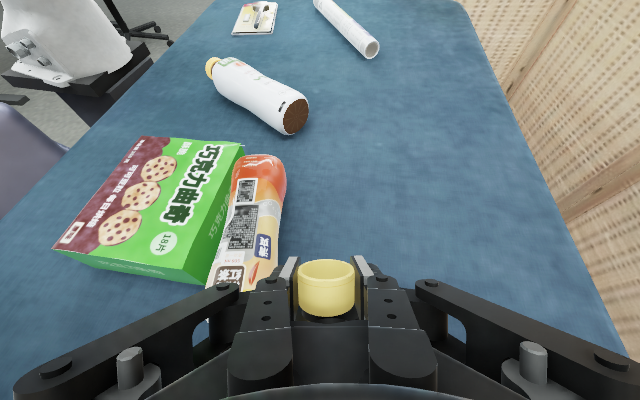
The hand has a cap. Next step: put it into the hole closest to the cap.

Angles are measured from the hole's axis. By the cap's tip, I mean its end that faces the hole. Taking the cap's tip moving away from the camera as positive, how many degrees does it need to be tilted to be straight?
-6°
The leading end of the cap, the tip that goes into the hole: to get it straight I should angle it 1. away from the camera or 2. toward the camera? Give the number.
2
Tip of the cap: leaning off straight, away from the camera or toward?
Away
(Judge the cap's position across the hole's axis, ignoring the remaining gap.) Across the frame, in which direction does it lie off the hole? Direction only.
left
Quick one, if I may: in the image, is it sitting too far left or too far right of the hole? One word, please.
left
